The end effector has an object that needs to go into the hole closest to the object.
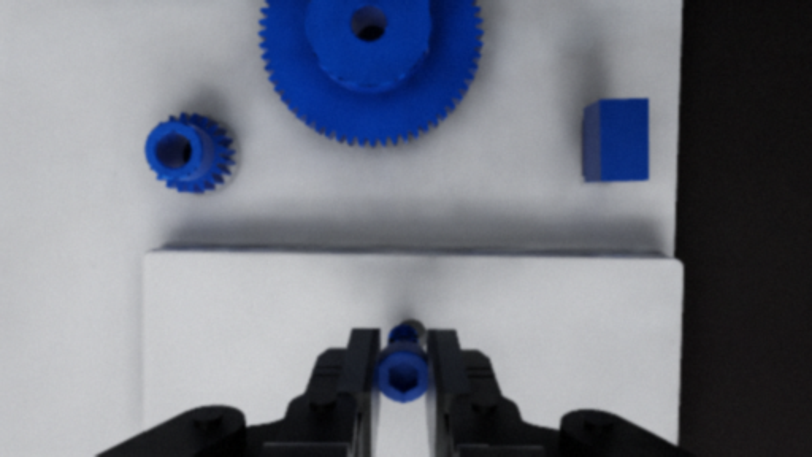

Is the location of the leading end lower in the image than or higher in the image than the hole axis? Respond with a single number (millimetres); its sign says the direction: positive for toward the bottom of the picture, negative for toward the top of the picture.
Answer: 0.0
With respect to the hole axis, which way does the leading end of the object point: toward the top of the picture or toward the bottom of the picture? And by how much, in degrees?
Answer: up, 6.7°
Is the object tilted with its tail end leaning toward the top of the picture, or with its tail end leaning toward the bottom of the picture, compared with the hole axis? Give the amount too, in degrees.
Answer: down, 6.7°
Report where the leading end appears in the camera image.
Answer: (402, 338)
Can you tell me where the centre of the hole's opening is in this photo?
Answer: (411, 335)
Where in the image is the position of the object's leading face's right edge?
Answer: (418, 338)
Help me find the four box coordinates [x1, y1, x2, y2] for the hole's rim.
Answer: [395, 319, 427, 351]
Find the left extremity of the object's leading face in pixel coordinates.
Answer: (387, 338)
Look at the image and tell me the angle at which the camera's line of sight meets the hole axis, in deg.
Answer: 11.7°
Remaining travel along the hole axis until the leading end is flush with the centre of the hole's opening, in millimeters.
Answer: Hard to tell when looking along the axis: roughly 0 to 11 mm. A side view would help.
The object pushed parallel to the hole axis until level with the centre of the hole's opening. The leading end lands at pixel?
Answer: (402, 335)
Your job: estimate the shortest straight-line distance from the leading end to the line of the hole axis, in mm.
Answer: 2.4 mm
